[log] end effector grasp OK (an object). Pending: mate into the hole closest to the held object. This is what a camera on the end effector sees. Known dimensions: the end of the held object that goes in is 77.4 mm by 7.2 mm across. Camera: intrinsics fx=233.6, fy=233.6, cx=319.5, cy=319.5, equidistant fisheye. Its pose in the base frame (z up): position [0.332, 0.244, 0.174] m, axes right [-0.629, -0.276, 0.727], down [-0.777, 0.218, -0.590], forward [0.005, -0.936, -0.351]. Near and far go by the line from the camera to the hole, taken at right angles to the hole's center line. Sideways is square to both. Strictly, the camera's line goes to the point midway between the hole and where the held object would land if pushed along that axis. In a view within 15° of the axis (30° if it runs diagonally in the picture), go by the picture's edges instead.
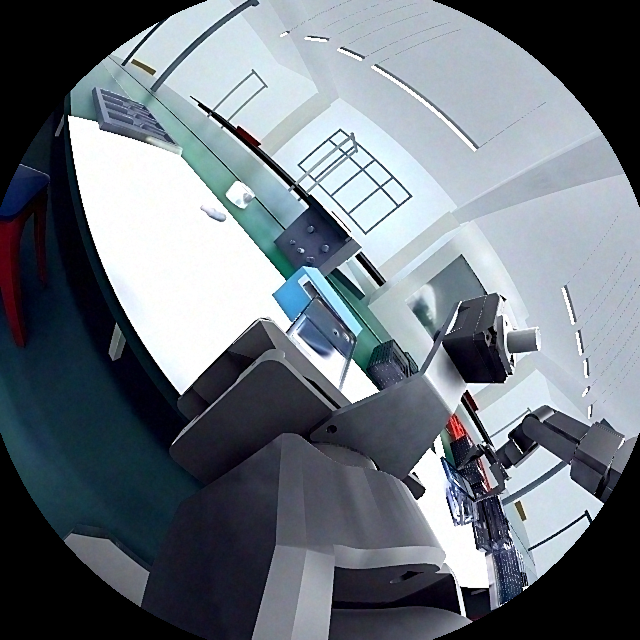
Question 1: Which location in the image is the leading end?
[336, 317]

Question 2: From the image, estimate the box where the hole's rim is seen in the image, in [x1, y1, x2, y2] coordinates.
[302, 279, 346, 335]

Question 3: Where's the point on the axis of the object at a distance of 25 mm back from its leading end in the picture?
[331, 327]

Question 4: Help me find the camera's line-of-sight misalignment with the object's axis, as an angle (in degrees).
29.8

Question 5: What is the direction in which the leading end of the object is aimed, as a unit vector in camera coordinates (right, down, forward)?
[0.29, -0.45, 0.85]

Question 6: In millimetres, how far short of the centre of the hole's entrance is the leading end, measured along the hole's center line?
Hard to tell at this size: probably 0 to 18 mm. A closer look would help.

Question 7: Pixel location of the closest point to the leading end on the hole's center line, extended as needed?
[321, 308]

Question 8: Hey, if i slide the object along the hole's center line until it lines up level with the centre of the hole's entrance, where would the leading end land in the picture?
[339, 316]

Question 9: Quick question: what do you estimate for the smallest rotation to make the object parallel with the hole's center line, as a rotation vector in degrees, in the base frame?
[10, -1, -14]

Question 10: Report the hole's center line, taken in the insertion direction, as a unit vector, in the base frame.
[-0.08, -1.00, 0.00]

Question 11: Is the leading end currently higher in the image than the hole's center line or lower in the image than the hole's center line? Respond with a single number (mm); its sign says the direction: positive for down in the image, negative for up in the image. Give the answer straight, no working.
18.5

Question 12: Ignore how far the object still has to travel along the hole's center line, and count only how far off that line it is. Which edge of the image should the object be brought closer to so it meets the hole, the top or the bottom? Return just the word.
top

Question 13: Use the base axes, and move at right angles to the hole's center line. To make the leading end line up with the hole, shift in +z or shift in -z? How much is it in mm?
8.8 mm -z

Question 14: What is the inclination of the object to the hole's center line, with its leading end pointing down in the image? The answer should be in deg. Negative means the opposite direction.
-16.5

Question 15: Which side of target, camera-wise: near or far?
Near.

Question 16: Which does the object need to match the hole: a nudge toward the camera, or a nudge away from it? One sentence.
It needs a nudge away from the camera.
